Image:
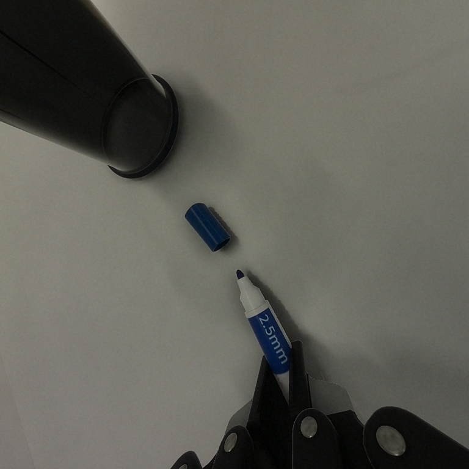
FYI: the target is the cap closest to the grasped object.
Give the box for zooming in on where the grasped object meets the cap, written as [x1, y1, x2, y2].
[180, 220, 290, 330]
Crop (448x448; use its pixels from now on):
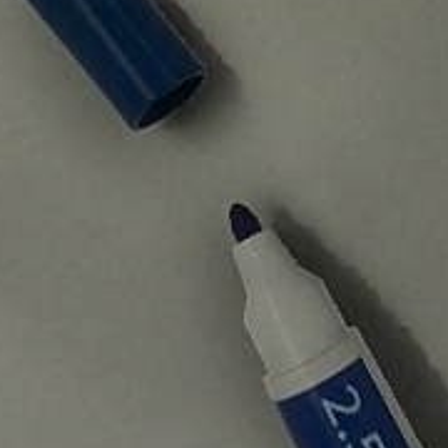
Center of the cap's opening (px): [171, 101]
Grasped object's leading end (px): [233, 203]
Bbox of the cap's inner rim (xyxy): [137, 74, 203, 127]
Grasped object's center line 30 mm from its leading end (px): [330, 393]
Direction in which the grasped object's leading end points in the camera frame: [-0.45, -0.83, 0.34]
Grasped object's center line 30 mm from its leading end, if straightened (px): [361, 364]
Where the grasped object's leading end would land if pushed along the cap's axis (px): [159, 109]
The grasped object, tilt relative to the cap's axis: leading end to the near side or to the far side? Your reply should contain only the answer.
Far side
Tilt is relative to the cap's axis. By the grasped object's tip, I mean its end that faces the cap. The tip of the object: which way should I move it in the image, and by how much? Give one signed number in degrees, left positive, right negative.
11°
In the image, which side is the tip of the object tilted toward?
Right
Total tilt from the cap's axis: 13°
